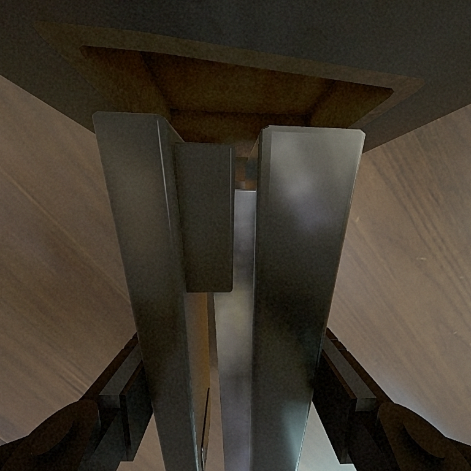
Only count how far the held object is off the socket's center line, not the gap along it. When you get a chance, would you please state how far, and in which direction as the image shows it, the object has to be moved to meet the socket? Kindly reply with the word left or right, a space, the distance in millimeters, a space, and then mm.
right 2 mm
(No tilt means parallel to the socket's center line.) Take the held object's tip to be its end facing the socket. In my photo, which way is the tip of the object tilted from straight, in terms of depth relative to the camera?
Toward the camera
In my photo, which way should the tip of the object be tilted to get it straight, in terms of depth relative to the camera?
Away from the camera
